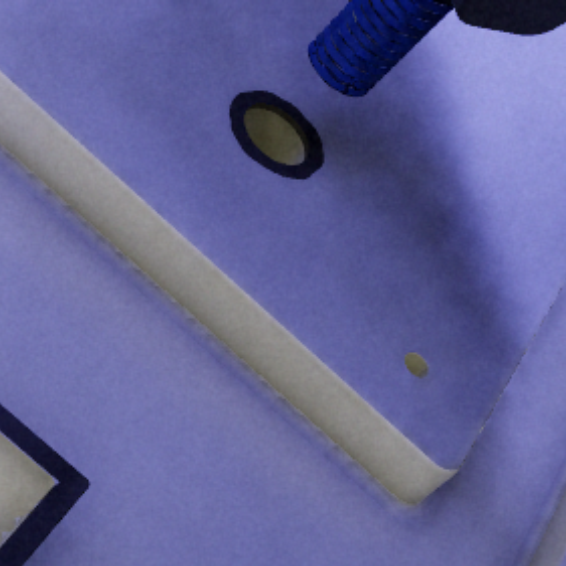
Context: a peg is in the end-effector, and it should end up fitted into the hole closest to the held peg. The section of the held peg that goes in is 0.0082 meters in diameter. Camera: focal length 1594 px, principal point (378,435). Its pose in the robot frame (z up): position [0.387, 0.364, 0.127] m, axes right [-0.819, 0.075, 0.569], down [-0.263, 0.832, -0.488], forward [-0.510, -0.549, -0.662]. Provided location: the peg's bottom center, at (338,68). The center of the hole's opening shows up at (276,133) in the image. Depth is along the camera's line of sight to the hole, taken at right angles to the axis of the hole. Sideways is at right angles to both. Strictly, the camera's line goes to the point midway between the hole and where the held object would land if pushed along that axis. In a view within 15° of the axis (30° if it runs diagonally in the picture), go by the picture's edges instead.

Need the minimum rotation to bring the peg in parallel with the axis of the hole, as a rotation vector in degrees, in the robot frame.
[0, 4, 0]

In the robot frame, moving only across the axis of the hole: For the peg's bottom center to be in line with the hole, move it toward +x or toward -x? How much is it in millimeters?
-x, 0.5 mm

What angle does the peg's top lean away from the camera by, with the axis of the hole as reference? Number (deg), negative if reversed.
2

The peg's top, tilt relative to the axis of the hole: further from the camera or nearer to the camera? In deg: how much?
Further, 2°

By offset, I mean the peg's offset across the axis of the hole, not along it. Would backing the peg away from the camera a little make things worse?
No

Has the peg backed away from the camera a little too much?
No

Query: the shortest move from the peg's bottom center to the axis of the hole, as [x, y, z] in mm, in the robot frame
[-0.5, -1.6, 0.0]

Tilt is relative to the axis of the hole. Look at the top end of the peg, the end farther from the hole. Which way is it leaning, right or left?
Right

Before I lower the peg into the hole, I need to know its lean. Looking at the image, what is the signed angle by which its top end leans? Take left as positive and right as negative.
-3°

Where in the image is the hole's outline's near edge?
(261,151)

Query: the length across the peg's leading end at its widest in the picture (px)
76 px

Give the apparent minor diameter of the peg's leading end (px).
39 px

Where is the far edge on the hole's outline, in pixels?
(291,116)

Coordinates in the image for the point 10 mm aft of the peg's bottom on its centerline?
(395,10)

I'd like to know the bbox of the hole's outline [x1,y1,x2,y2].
[244, 103, 309, 165]

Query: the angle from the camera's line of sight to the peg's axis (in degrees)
59°

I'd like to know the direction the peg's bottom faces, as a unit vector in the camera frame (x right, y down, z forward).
[-0.62, 0.47, 0.63]

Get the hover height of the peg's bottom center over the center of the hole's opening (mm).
13.4 mm

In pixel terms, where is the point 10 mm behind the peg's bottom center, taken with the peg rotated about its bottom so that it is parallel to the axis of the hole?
(390,7)
